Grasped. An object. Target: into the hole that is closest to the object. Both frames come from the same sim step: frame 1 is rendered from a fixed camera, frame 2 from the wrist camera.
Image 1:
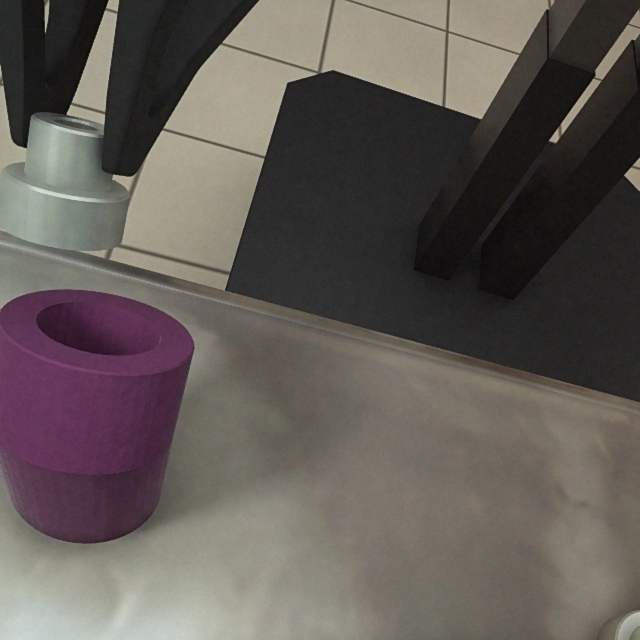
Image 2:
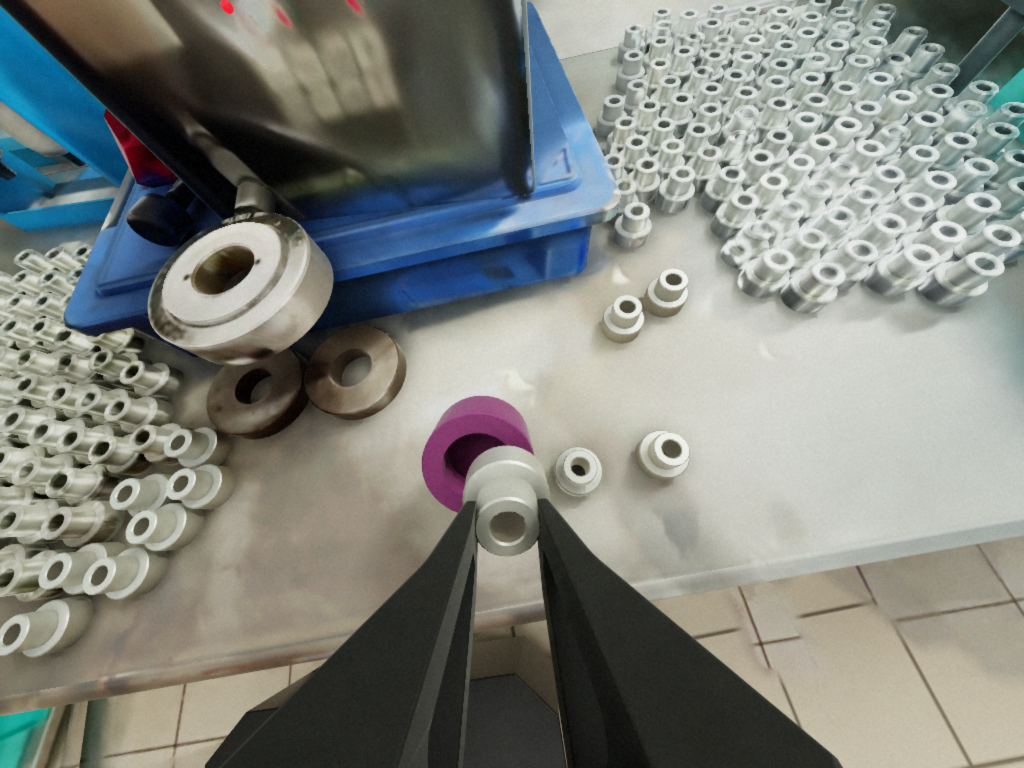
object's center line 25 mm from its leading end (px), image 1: [76, 127]
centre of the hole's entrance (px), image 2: [478, 467]
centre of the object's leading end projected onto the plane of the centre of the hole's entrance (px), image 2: [505, 453]
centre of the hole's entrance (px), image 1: [100, 327]
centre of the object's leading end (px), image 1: [61, 229]
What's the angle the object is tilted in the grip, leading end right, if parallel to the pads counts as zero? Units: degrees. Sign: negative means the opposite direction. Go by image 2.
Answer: 0.2
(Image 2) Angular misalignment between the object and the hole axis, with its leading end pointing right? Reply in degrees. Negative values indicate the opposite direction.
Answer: -0.6
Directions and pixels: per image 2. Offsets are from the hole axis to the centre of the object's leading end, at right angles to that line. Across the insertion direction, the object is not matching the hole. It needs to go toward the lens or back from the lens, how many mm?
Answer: Back from the lens, 7.1 mm.
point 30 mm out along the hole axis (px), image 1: [121, 219]
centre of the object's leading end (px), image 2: [506, 482]
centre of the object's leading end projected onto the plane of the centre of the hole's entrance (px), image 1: [46, 320]
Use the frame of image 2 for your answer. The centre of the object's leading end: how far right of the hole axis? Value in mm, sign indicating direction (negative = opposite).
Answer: 11.5
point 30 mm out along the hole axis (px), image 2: [472, 506]
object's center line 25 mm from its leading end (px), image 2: [507, 526]
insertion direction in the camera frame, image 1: [-0.27, 0.90, 0.34]
